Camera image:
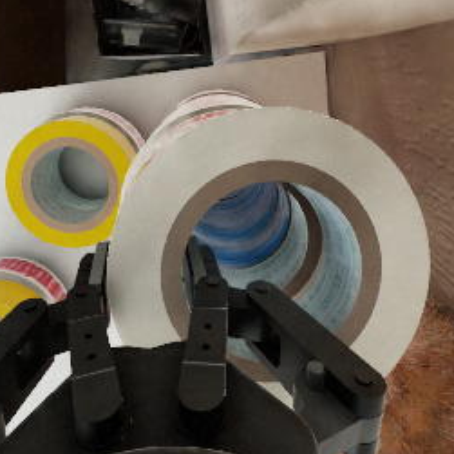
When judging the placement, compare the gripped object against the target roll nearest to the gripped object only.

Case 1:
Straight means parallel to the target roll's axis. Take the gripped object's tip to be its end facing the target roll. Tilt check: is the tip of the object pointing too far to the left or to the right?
left
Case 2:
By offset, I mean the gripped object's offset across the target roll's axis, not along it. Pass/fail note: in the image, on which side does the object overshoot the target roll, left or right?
Right
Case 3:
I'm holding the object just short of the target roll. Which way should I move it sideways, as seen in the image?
Left.
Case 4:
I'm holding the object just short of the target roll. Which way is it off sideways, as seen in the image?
Right.
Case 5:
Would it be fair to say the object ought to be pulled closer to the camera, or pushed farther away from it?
pushed
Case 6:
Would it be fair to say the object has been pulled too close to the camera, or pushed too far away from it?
pulled
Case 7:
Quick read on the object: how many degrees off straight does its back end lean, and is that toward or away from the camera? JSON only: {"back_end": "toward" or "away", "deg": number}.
{"back_end": "toward", "deg": 6}
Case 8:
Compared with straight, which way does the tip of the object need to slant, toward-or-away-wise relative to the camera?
Toward the camera
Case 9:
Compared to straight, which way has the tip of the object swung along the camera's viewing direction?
Away from the camera
